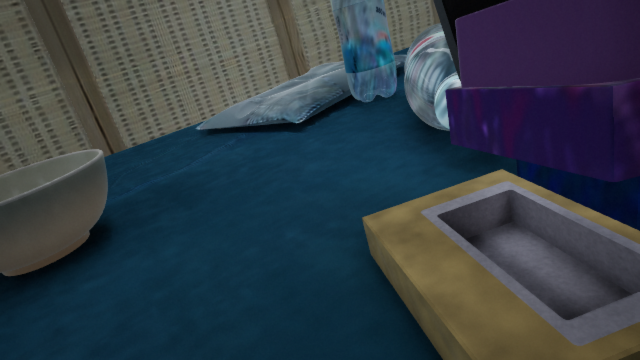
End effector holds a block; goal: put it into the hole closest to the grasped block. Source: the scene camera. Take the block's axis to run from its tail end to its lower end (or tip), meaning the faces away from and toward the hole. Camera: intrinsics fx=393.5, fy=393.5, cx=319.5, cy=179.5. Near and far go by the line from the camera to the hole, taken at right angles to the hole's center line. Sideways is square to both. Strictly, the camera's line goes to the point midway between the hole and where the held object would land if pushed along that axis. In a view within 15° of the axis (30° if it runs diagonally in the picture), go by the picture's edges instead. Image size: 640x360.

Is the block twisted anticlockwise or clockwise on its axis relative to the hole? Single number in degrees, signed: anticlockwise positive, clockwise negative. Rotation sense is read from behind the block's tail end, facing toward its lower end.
0.3
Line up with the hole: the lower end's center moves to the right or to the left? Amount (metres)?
left, 0.0084 m
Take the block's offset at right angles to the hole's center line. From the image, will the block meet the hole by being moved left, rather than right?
Yes
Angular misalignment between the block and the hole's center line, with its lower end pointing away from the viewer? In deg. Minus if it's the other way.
-8.2
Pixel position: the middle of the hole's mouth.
(531, 238)
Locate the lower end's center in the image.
(559, 145)
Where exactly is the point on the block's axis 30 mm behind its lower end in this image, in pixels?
(555, 31)
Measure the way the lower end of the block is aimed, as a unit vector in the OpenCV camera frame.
[0.19, 0.95, 0.25]
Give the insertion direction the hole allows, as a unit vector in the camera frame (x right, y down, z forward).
[0.25, 0.90, 0.36]
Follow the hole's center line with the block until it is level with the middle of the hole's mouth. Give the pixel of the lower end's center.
(562, 240)
